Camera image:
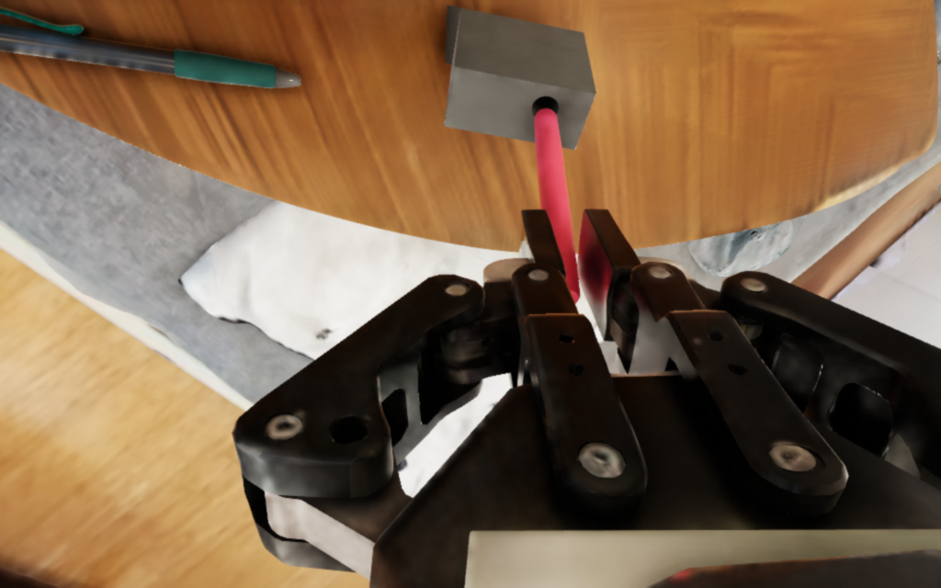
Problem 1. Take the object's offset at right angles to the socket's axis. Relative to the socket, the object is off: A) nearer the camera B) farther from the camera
B

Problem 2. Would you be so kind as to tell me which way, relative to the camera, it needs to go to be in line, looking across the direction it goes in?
Toward the camera
